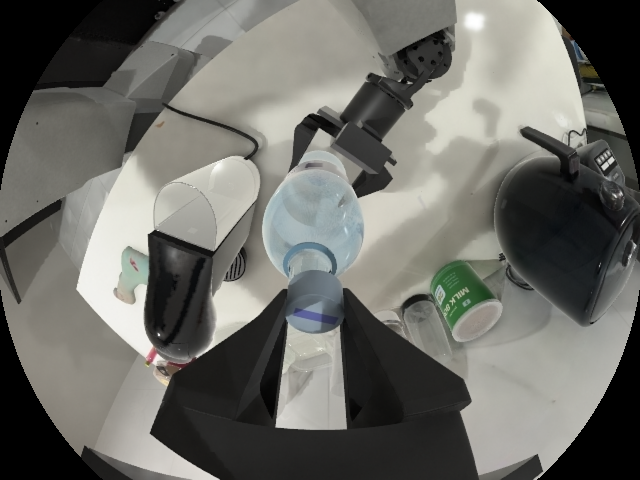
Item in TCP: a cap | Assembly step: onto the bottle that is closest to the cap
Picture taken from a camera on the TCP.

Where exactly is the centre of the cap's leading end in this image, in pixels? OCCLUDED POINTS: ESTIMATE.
[315, 291]

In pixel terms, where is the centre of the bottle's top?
[307, 287]

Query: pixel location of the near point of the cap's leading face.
[317, 269]

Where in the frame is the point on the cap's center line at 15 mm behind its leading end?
[314, 313]

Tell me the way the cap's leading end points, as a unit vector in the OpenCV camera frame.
[0.00, -0.49, 0.87]

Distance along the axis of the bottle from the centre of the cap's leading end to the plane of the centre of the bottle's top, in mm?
5.4 mm

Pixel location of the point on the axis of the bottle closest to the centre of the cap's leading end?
[307, 293]

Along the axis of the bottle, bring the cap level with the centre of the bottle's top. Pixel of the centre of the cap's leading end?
[315, 285]

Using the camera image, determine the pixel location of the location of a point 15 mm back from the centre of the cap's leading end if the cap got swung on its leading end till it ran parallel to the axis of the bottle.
[314, 313]

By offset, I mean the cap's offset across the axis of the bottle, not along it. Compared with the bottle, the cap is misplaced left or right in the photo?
Right

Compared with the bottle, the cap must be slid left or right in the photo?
Left

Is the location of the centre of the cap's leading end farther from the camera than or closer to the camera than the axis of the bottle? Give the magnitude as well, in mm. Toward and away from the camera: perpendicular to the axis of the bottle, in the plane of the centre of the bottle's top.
closer, 1.8 mm

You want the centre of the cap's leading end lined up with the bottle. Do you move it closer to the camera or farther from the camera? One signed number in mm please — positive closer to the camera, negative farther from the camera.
-1.8

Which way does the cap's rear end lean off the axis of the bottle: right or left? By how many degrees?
right, 0.8°
